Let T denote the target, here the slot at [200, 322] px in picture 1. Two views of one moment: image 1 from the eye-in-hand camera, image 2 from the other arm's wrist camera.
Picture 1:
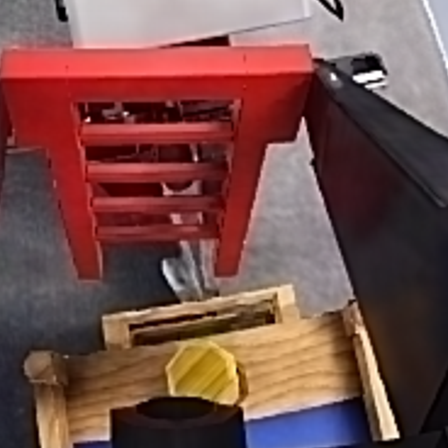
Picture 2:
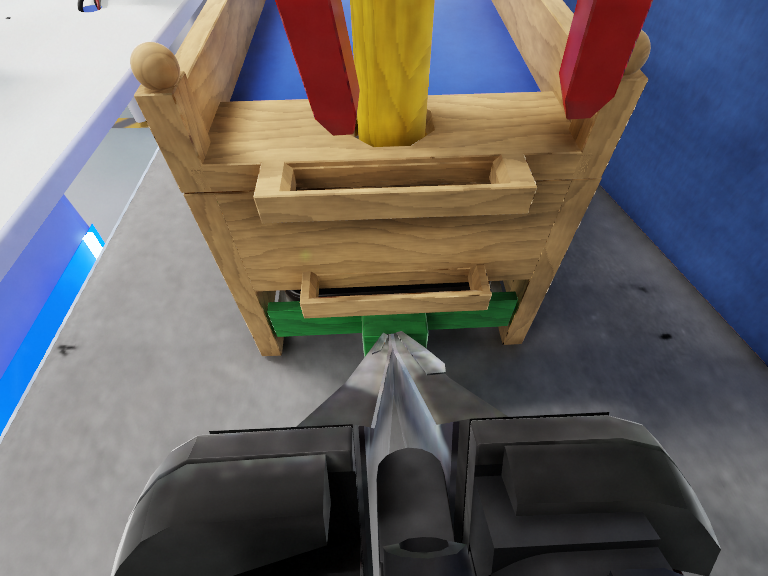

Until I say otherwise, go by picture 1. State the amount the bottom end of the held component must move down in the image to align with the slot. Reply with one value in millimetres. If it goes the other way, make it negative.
12
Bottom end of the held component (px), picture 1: (157, 274)
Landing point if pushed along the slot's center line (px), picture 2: (444, 210)
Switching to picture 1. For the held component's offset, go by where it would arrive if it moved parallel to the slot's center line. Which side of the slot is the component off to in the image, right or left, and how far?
Left, 11 mm
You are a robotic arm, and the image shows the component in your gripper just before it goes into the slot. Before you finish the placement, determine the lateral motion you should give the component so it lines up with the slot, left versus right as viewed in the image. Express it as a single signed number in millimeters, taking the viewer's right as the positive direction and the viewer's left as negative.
+11 mm
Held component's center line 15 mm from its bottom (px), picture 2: (458, 32)
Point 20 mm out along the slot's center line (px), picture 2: (395, 83)
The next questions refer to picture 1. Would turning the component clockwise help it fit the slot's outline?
No.
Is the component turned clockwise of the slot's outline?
Yes.
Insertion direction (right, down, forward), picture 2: [0.01, 0.62, 0.79]
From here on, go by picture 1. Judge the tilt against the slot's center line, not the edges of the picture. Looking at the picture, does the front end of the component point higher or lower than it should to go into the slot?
lower
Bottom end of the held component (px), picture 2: (456, 120)
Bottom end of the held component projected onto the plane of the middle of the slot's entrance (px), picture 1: (164, 286)
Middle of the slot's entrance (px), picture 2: (394, 171)
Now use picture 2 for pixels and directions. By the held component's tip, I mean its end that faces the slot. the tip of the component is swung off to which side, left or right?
right
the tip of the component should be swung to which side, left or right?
left
